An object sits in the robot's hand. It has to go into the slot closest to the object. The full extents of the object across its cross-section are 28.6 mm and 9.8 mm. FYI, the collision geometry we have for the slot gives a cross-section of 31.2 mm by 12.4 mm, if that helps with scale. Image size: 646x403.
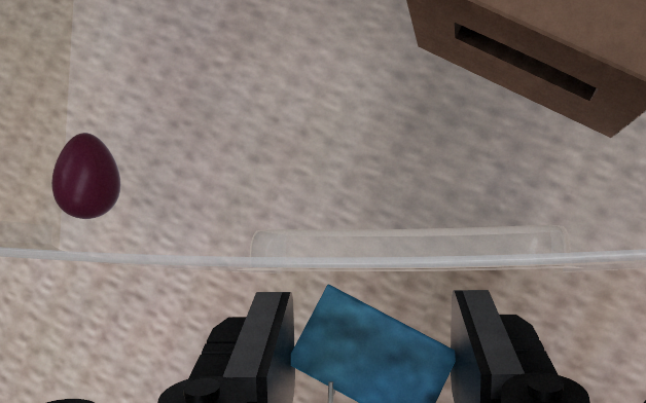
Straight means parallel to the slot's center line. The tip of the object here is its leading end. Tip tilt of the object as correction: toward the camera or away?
As correction, the tip should be tilted 10.3° toward the camera.

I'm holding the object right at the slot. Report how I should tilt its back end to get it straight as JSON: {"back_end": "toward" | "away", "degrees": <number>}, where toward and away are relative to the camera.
{"back_end": "away", "degrees": 10.3}

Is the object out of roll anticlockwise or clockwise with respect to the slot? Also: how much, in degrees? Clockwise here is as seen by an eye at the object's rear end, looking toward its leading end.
2.1 degrees clockwise

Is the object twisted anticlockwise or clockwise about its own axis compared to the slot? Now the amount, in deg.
2.1 degrees clockwise

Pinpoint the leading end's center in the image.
(392, 318)

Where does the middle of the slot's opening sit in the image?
(523, 62)

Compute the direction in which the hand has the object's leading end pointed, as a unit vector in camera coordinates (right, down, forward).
[0.46, -0.86, 0.23]

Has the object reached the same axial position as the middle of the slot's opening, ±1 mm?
No

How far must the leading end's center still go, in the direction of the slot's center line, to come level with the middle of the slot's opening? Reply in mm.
58.2 mm

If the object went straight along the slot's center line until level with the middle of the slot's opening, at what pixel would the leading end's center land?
(523, 62)

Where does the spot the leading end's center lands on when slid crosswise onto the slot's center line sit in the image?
(392, 319)
